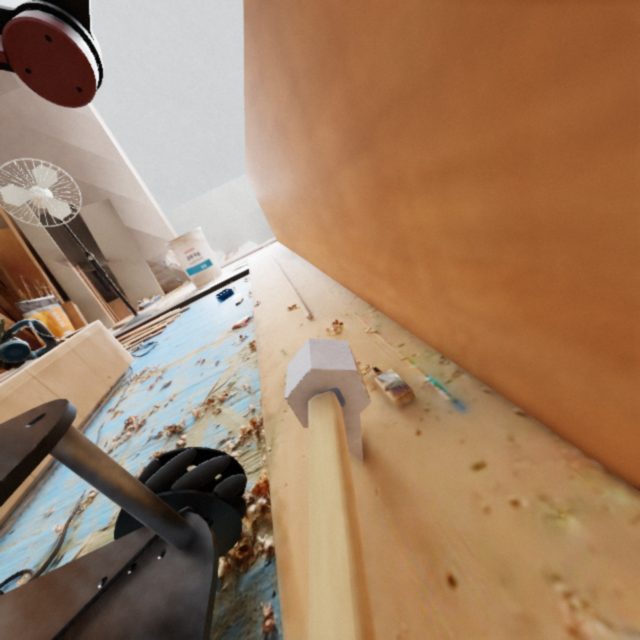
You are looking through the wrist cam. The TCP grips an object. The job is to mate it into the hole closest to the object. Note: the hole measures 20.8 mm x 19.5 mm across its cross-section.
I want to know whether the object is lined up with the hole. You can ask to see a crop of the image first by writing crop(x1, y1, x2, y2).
crop(250, 340, 410, 500)
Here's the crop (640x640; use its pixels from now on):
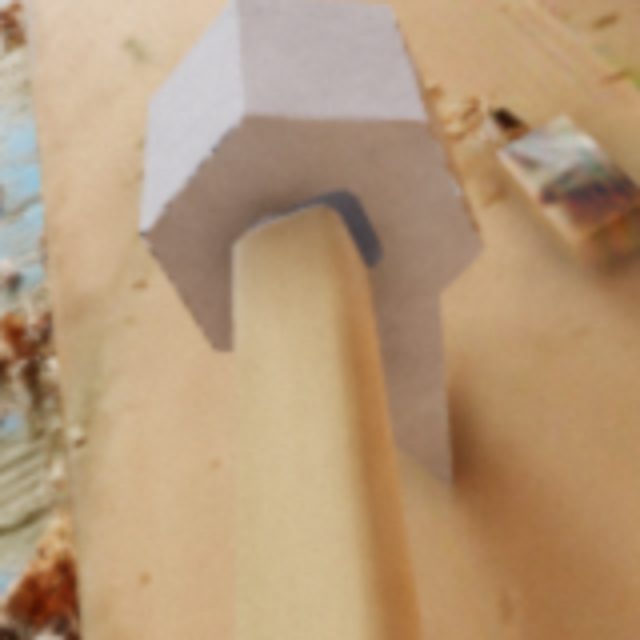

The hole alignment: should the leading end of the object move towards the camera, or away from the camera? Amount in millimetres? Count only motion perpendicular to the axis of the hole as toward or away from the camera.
away, 2.6 mm

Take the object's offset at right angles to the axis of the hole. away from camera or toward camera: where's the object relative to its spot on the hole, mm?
toward camera, 2.6 mm

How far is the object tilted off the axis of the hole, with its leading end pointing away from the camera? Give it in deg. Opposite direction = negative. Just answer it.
+4.5

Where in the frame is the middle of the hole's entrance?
(316, 243)

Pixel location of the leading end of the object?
(299, 250)

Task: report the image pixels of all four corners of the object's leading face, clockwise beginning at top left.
(233, 232), (328, 195), (365, 267), (272, 302)

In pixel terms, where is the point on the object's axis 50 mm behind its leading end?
(319, 496)

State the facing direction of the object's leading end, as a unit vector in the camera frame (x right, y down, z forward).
[-0.03, -0.36, 0.93]

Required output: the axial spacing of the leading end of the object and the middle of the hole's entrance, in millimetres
3.8 mm

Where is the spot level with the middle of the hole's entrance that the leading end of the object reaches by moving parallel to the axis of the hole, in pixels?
(298, 234)

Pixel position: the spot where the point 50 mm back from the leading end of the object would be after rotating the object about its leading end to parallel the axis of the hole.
(333, 516)

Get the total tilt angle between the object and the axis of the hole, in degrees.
4.8 degrees

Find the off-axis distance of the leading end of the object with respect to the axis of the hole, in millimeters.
4.0 mm
